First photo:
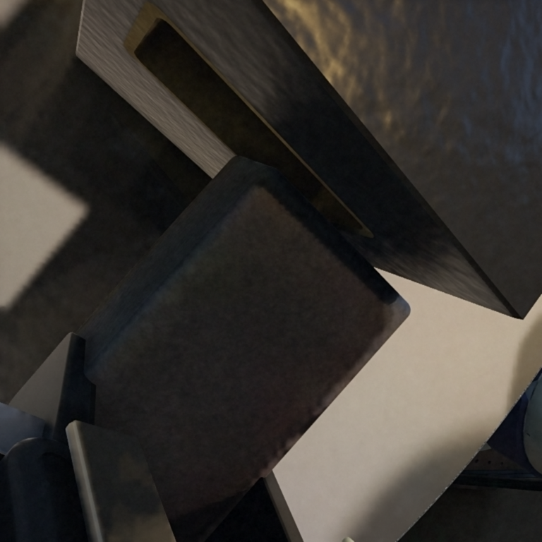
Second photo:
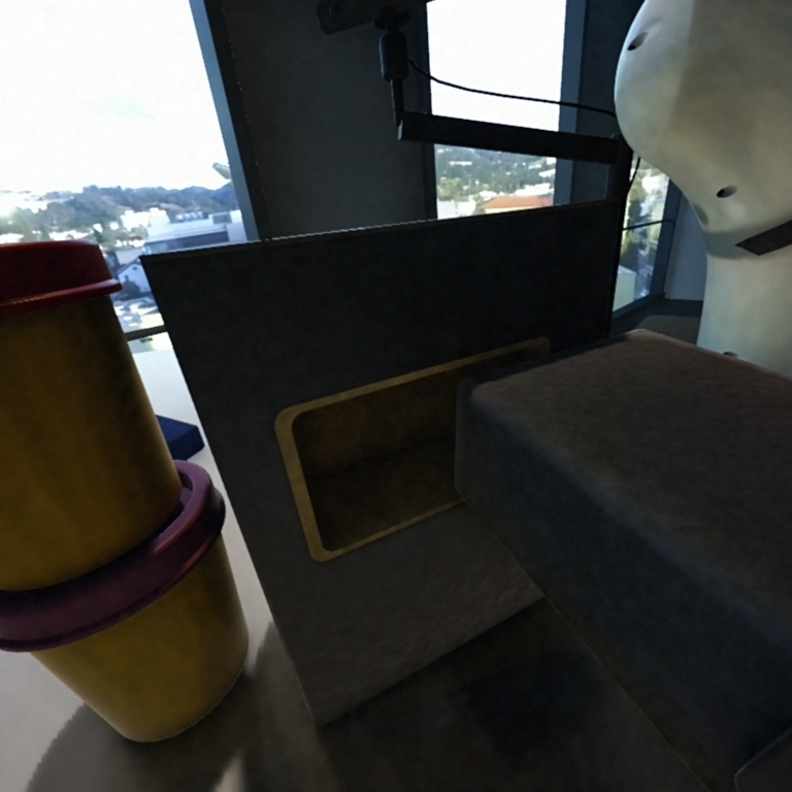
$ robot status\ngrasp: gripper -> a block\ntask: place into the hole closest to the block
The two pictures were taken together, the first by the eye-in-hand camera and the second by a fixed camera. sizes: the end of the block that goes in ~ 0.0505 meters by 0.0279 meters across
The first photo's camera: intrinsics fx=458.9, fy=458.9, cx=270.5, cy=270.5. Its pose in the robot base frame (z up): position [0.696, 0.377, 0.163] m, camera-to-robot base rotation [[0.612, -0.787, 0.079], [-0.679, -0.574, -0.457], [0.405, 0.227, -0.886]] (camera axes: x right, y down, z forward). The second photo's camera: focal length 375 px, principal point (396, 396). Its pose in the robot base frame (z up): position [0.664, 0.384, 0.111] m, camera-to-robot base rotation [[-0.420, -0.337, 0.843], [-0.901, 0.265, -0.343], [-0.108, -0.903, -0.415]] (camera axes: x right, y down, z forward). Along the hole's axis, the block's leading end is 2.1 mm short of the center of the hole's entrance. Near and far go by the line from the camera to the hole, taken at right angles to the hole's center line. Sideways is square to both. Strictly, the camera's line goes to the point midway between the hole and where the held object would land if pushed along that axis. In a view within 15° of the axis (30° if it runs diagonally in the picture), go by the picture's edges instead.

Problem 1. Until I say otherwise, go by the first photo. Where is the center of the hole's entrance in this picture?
(247, 140)
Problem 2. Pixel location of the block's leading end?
(327, 229)
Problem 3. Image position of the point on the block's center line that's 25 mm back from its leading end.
(256, 309)
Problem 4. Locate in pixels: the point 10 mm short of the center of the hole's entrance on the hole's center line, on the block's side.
(218, 177)
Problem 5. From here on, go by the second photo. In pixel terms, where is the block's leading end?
(546, 404)
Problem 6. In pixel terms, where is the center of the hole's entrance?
(436, 445)
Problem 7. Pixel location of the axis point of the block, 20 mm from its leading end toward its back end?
(626, 455)
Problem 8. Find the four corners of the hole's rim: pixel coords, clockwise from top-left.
(287, 415), (542, 343), (535, 465), (324, 555)
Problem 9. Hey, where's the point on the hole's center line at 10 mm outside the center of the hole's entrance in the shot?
(464, 470)
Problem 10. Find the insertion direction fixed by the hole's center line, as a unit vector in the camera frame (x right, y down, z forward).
[-0.42, -0.34, 0.84]
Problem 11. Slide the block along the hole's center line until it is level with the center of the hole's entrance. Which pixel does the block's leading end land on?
(539, 401)
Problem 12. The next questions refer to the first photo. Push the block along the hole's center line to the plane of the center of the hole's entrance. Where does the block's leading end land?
(332, 222)
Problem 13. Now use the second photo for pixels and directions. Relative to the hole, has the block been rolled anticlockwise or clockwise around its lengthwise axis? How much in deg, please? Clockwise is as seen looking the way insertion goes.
0°
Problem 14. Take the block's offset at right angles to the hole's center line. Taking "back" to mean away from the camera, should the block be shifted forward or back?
forward
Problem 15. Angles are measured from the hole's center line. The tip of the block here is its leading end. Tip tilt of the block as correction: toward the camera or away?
As correction, the tip should be tilted 4° away from the camera.
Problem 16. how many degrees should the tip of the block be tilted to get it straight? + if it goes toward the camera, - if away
-4°
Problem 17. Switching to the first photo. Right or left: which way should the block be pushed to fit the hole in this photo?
It should be pushed to the left.
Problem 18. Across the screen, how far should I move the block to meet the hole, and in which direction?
25.9 mm to the left
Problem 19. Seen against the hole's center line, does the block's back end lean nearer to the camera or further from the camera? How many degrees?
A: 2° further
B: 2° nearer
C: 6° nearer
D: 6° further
D
